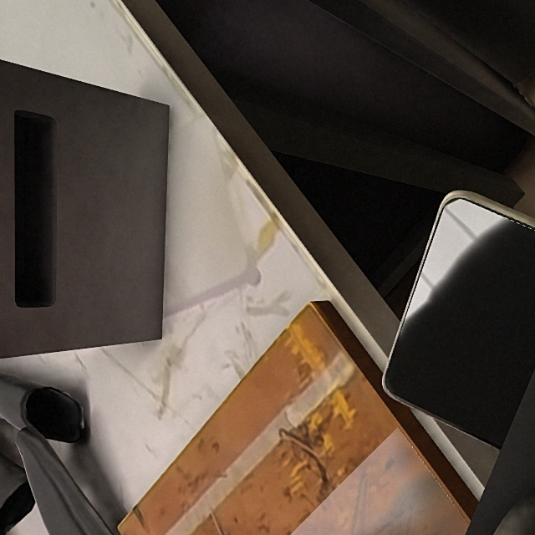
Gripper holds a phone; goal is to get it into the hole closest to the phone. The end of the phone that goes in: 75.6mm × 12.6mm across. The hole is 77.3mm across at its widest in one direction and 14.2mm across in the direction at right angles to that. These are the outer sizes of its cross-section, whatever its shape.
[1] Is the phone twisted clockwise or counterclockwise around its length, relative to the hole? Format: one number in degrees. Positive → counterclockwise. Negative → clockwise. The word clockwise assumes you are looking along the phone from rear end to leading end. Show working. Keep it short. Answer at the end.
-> Across its leading end, its midline runs from [384, 381] to [448, 192]
Matched to the hole, that would run from [381, 383] to [451, 192]
So it's rolled about 4° counterclockwise
=> 4

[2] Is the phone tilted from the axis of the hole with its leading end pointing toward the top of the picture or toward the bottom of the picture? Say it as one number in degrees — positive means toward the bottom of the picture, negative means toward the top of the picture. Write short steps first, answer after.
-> Leading end at [414, 291]
30 mm back along its center line: [494, 328]
If it were straight, that would be at [494, 306]
The difference has a component of 22.6 px toward the bottom of the picture
At about 3.09 px/mm, that's 22.6 / 3.09 = 7.3 mm
Its rear end leans asin(7.3 / 30) = 14° that way, so its leading end points toward the top of the picture
=> -14

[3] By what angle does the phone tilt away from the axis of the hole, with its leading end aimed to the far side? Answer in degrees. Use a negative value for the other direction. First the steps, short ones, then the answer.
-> If it were straight, the phone would be seen about 57° from end-on
It's seen about 71° from end-on
Its rear end leans 71 - 57 = 14° to the far side, so its leading end points to the near side
=> -14

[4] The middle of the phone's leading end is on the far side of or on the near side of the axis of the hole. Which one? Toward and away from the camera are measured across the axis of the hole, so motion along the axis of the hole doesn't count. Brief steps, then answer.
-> Leading end at [414, 291], hole at [36, 212]
Gap along the axis ≈ 165.2 mm
Pushed straight in, it lands at [99, 235]
Its miss has a component of 65.6 px to the far side
Scale that way ≈ 2.72 px/mm
Offset = 65.6 / 2.72 = 24.1 mm
=> Far side
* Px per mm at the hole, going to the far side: 3.0
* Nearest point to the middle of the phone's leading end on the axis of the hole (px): [372, 268]
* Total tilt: 19°
